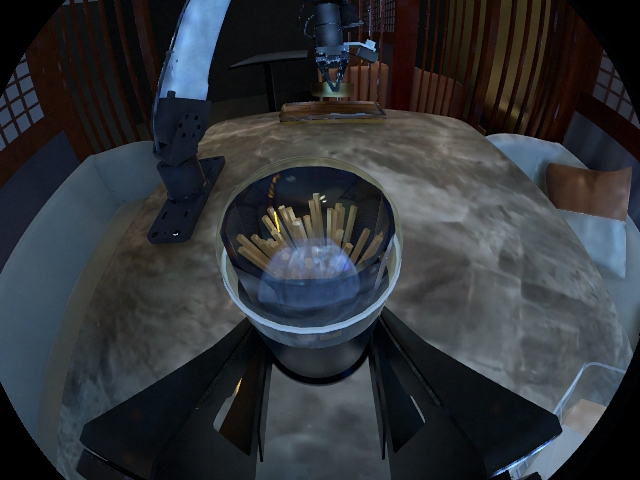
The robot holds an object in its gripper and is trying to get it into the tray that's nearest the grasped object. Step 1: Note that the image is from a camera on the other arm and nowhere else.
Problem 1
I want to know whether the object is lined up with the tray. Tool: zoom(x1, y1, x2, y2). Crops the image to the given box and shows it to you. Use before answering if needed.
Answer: zoom(220, 0, 430, 210)
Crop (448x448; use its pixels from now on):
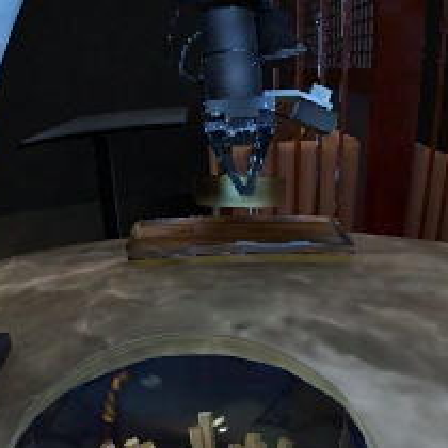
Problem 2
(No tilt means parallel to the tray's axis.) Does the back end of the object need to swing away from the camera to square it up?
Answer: No
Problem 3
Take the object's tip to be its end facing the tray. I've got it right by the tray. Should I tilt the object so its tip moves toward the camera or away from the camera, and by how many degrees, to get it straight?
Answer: Tip away from the camera, 10°
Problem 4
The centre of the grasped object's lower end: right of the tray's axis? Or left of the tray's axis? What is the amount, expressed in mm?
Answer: Hard to tell from this view: probably between 6.0 mm left and 5.0 mm right. I'd look again from closer, or from another side.
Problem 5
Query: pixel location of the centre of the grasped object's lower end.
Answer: (240, 203)
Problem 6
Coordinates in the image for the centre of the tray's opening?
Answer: (238, 228)
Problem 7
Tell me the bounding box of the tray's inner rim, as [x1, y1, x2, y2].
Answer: [127, 217, 353, 248]
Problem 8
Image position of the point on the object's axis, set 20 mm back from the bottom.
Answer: (240, 187)
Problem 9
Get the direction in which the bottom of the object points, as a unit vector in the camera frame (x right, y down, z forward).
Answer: [0.01, 0.78, 0.62]
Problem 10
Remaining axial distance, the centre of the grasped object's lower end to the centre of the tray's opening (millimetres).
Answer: Can't tell exactly from this far: about 0 to 44 mm. A closer look would settle it.
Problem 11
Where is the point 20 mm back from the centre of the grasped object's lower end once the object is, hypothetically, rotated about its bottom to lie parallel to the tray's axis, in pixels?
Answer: (240, 187)
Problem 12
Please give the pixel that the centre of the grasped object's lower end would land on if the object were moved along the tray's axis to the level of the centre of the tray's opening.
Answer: (240, 227)
